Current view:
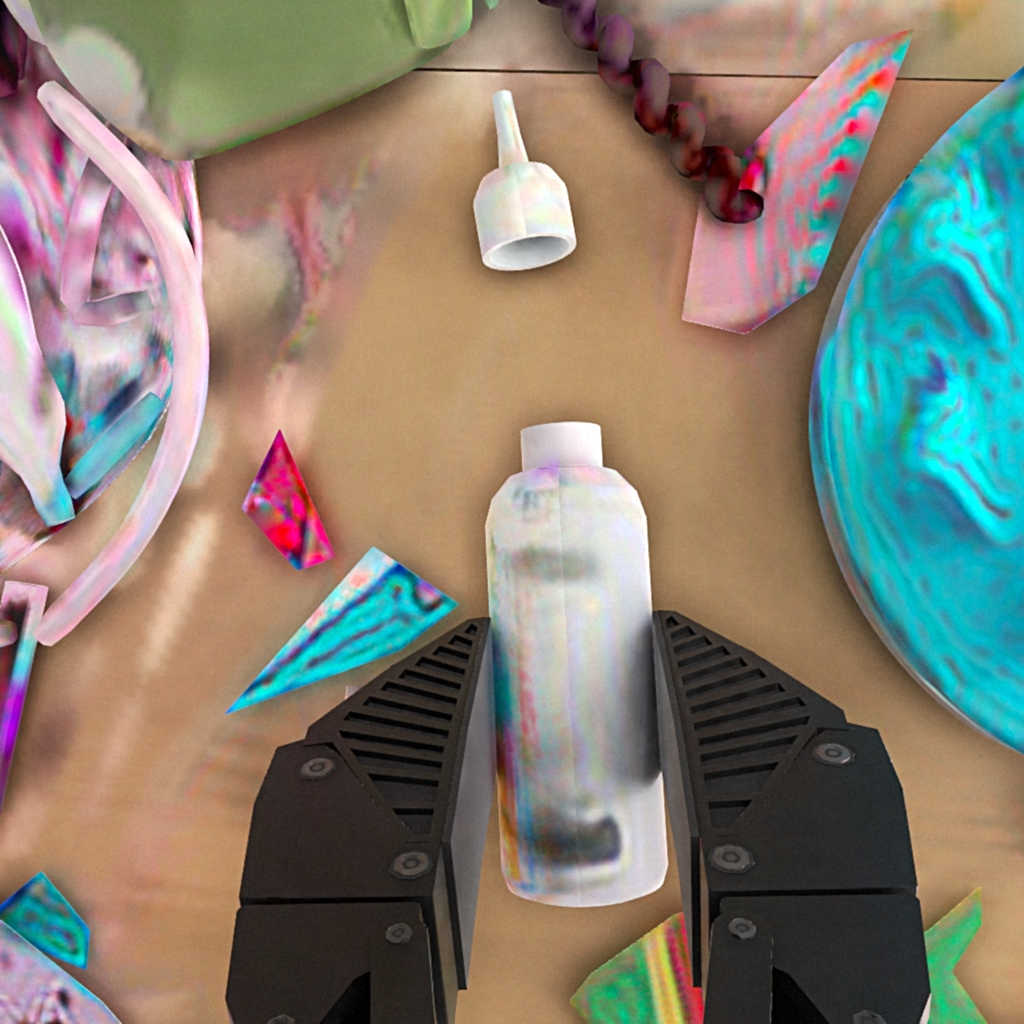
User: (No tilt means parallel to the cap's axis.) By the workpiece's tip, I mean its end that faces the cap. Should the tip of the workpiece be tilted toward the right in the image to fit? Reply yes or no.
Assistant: no
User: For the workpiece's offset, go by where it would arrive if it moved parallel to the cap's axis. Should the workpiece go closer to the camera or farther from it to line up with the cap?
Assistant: Farther
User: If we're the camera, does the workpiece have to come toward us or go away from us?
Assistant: away from us
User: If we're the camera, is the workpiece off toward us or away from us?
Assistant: toward us
